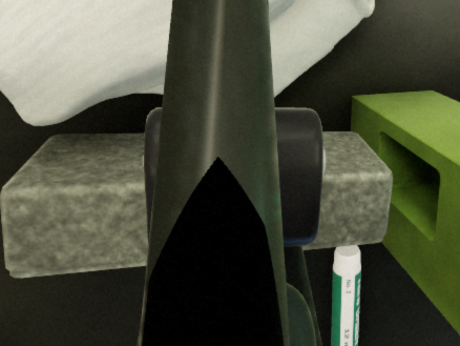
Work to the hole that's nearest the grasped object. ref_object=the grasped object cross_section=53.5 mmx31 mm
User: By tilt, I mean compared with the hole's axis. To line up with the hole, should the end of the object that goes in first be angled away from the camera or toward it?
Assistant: away
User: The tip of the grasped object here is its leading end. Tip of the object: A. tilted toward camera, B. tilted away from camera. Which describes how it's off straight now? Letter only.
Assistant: A
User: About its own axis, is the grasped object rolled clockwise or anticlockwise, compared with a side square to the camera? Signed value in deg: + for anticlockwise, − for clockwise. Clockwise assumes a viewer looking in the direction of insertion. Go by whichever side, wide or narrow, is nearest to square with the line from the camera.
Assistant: -25.8
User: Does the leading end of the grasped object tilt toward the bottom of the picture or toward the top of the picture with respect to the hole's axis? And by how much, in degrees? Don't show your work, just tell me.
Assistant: 5.6 degrees down
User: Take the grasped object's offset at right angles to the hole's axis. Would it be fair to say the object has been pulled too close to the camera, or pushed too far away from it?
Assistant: pushed
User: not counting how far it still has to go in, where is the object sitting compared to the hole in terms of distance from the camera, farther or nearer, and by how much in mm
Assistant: farther, 2 mm
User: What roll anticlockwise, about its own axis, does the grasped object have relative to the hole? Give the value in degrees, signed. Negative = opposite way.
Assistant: -0.5
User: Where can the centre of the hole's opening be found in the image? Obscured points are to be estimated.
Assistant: (404, 181)
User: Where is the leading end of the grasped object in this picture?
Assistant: (371, 181)
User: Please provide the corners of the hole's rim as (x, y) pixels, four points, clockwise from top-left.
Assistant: (380, 129), (440, 172), (434, 244), (376, 188)
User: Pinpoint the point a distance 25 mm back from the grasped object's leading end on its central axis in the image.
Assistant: (317, 183)
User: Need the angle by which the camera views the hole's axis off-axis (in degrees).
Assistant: 62.0
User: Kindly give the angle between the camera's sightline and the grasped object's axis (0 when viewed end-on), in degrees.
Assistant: 70.1
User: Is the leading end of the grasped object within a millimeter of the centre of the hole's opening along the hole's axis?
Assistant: No
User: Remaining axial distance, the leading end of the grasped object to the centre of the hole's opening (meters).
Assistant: 0.015 m
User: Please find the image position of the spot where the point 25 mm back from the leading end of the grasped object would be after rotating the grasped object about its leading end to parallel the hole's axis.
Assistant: (318, 189)
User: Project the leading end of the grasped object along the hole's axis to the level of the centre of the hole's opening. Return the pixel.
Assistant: (401, 176)
